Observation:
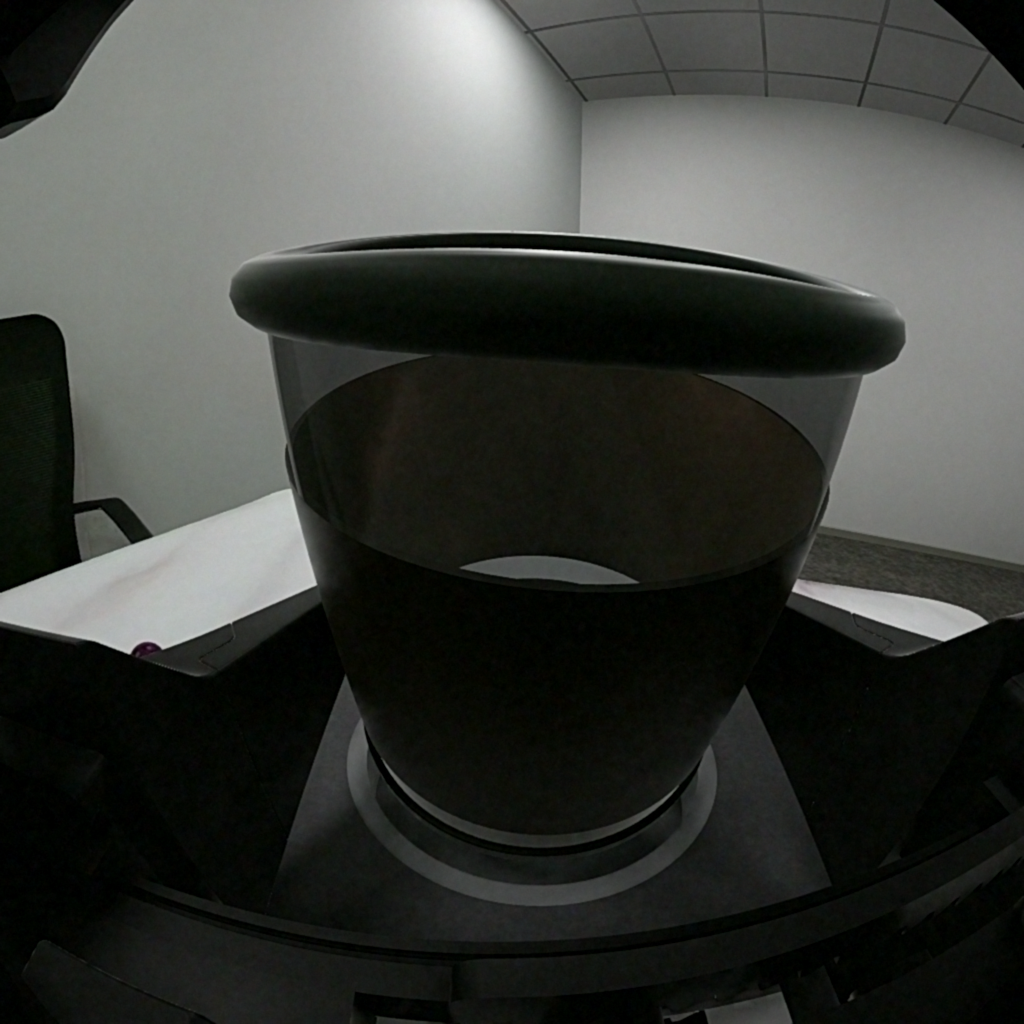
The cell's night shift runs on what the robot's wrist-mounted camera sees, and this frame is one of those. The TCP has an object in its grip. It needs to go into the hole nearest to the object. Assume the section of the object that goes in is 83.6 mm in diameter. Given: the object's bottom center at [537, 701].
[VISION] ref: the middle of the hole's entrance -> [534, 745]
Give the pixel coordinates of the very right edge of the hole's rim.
[695, 750]

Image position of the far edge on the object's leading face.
[546, 590]

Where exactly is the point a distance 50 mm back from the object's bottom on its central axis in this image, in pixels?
[552, 534]

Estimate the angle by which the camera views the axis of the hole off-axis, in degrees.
46.6°

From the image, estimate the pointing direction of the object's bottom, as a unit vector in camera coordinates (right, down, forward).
[-0.02, 0.84, 0.54]

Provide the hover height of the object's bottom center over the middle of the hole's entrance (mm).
15.0 mm

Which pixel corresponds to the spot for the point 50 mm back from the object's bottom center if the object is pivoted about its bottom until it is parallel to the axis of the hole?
[551, 504]

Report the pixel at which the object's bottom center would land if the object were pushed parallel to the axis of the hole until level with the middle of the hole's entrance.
[533, 745]

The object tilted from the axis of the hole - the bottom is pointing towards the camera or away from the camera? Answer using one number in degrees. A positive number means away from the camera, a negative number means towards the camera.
15.3

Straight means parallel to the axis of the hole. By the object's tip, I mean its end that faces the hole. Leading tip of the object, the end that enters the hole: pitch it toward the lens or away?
Toward the lens
